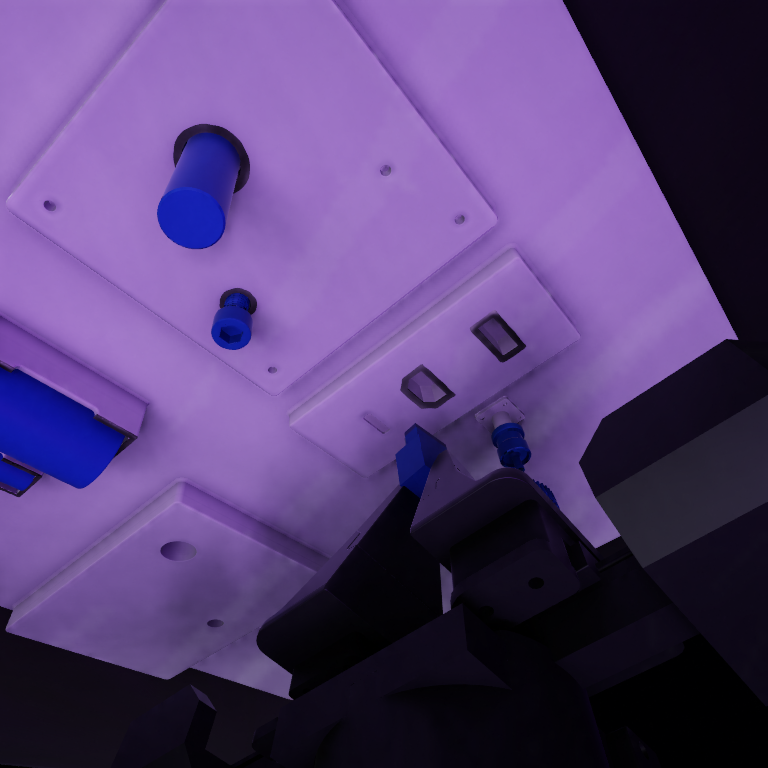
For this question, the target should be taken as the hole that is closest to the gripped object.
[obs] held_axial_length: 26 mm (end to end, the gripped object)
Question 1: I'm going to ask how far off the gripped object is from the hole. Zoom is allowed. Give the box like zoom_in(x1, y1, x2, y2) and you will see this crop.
zoom_in(340, 350, 490, 500)
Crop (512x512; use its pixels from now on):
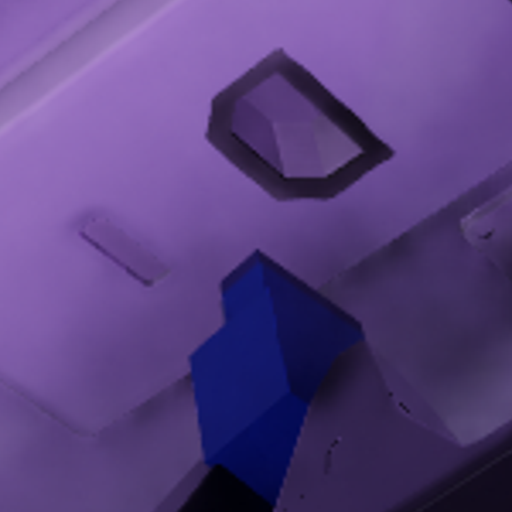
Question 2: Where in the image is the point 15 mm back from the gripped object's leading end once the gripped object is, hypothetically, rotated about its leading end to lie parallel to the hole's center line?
[308, 410]
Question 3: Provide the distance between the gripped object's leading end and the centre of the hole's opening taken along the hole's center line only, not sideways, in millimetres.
28 mm
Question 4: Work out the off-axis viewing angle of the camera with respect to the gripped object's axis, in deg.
40 degrees
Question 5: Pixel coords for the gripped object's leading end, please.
[285, 308]
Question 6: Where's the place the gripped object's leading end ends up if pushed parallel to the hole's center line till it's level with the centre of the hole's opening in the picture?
[248, 146]
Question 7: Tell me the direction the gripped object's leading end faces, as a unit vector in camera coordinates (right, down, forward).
[-0.08, -0.56, 0.83]
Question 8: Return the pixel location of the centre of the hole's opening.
[290, 136]
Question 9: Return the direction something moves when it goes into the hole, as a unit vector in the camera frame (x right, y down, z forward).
[-0.11, -0.64, 0.76]
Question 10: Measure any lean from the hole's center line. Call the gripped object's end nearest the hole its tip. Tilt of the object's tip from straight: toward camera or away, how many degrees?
Away, 7°
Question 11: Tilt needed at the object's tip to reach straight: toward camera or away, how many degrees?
Toward, 7°
